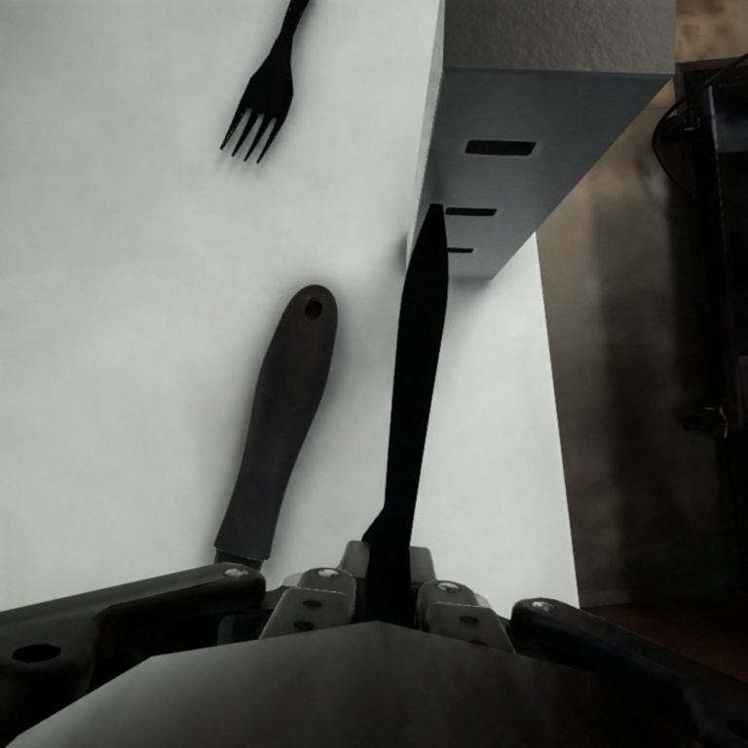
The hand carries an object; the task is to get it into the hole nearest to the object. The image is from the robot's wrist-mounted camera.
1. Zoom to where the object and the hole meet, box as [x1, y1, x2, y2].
[300, 150, 510, 360]
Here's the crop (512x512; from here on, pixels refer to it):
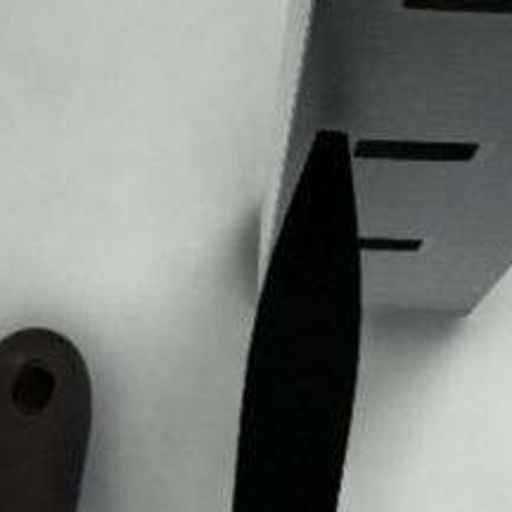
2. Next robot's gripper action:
Tilt the object's tail end 4° to the right, pivoting on its leading end. Move the object 10.2 mm to the right and 10.9 mm away from the viewer. Then slide it straight in.
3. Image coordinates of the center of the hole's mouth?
x=415, y=151
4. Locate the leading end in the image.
x=332, y=132
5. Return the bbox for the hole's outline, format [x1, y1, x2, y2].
[351, 138, 481, 162]
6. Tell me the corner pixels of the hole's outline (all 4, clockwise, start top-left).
x=357, y=138, x=481, y=143, x=470, y=162, x=351, y=158
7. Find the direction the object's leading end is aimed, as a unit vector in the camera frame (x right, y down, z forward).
[0.12, -0.99, 0.05]
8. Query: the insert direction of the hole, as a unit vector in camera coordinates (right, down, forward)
[0.04, -1.00, 0.05]
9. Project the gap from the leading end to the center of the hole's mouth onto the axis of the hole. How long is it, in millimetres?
1.4 mm
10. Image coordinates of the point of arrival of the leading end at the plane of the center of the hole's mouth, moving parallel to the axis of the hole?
x=332, y=121
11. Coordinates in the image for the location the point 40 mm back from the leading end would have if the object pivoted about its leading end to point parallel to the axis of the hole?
x=319, y=466
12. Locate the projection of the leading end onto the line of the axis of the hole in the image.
x=414, y=161
